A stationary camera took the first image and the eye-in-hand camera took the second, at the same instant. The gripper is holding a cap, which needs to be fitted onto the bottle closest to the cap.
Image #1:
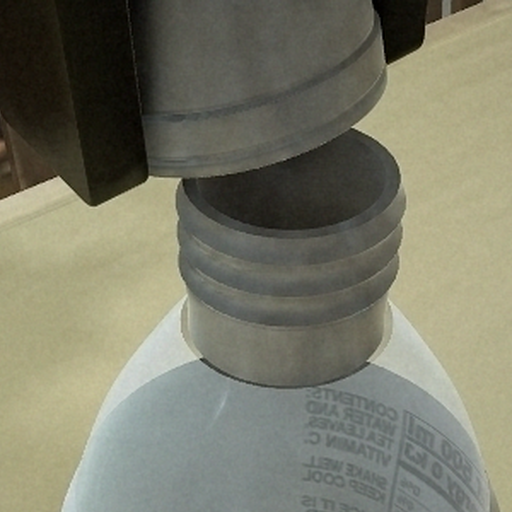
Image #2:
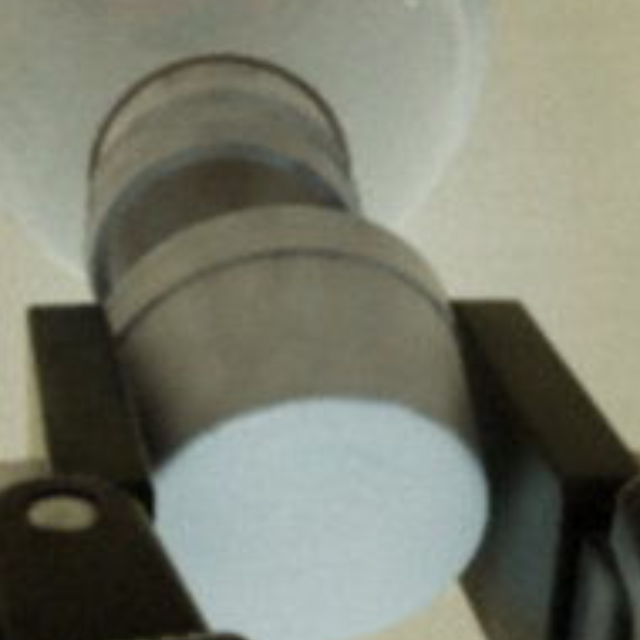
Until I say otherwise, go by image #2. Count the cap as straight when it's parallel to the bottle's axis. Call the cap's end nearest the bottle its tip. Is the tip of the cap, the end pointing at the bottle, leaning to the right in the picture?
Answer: No

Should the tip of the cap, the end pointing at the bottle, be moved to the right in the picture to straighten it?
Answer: Yes

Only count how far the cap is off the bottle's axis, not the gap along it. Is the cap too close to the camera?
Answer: No.

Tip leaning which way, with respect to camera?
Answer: Toward the camera.

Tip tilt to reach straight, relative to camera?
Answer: 12° away from the camera.
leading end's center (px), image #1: (239, 106)
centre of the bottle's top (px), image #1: (290, 174)
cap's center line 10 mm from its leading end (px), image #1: (220, 17)
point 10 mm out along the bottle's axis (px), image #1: (293, 93)
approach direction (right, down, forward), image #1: [0.03, 0.68, 0.73]
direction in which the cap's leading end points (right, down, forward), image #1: [0.22, 0.74, 0.63]
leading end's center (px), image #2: (268, 350)
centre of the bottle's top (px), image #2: (226, 266)
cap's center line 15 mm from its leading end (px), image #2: (294, 464)
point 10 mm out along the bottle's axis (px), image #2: (229, 315)
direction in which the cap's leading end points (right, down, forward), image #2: [-0.03, -0.64, 0.77]
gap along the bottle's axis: 7.7 mm
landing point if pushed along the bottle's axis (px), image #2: (264, 312)
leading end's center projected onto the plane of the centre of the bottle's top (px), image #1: (239, 167)

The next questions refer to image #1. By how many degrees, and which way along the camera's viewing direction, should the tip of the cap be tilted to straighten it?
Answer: 6° away from the camera

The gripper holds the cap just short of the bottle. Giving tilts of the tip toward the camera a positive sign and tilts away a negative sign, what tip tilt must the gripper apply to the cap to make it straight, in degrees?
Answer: -6°

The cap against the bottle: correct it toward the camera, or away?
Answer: toward the camera

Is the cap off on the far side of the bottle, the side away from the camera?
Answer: Yes
